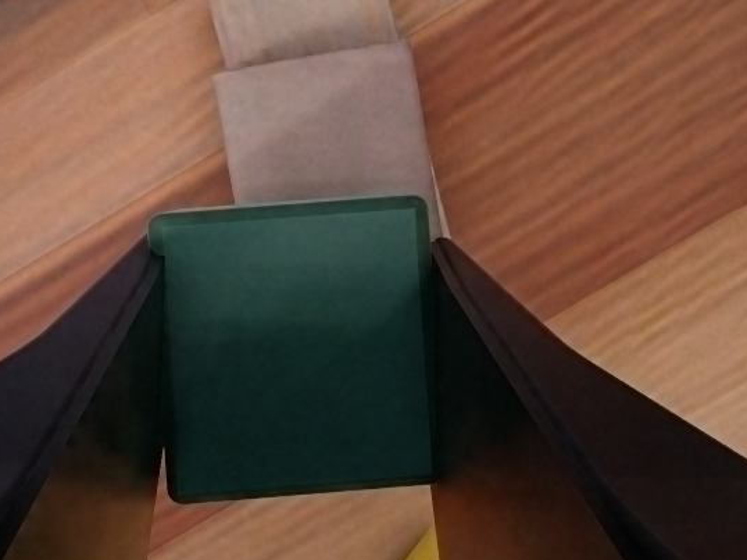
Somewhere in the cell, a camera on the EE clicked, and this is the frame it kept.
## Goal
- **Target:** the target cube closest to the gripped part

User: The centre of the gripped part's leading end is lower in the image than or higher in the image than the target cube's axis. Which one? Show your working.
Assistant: Leading end at (292, 319), target cube at (329, 159)
Gap along the axis ≈ 22.4 mm
Pushed straight on, it lands at (290, 287)
Its miss has a component of 127.1 px down in the image
Scale that way ≈ 6.99 px/mm
Offset = 127.1 / 6.99 = 18.2 mm
=> lower
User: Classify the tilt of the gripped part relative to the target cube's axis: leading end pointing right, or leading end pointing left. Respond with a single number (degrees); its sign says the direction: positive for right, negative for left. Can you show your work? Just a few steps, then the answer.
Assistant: Leading end at (292, 319)
20 mm back along its center line: (296, 341)
If it were straight, that would be at (295, 357)
The difference has a component of 1.0 px right
At about 9.32 px/mm, that's 1.0 / 9.32 = 0.1 mm
Its back end leans asin(0.1 / 20) = 0° that way
=> 0
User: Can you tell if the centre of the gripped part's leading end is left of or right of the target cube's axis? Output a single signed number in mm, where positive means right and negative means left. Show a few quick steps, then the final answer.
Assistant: Leading end at (292, 319), target cube at (329, 159)
Gap along the axis ≈ 22.4 mm
Pushed straight on, it lands at (290, 287)
Its miss has a component of 38.7 px left
Scale that way ≈ 7.03 px/mm
Offset = 38.7 / 7.03 = 5.5 mm
=> -5.5
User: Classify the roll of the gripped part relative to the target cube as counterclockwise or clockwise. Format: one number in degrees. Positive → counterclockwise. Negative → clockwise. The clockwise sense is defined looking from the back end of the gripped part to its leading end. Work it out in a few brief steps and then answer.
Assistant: Across its leading end, its midline runs from (177, 327) to (406, 310)
Matched to the target cube, that would run from (179, 340) to (405, 298)
So it's rolled about 6° clockwise
=> -6
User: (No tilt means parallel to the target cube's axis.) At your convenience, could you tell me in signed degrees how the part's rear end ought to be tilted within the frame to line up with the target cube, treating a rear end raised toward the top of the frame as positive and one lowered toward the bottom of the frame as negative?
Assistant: -5°
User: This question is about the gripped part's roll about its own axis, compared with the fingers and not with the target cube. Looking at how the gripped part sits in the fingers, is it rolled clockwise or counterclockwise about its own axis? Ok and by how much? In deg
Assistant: 6 deg counterclockwise
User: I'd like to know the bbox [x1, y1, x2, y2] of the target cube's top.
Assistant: [209, 36, 445, 280]
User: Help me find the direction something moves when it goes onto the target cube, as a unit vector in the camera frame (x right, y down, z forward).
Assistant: [-0.03, -0.11, 0.99]
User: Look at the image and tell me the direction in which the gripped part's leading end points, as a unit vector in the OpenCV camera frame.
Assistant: [-0.03, -0.03, 1.00]
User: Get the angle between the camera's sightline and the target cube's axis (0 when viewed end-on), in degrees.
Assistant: 5
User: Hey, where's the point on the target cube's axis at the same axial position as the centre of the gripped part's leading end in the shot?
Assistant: (337, 172)
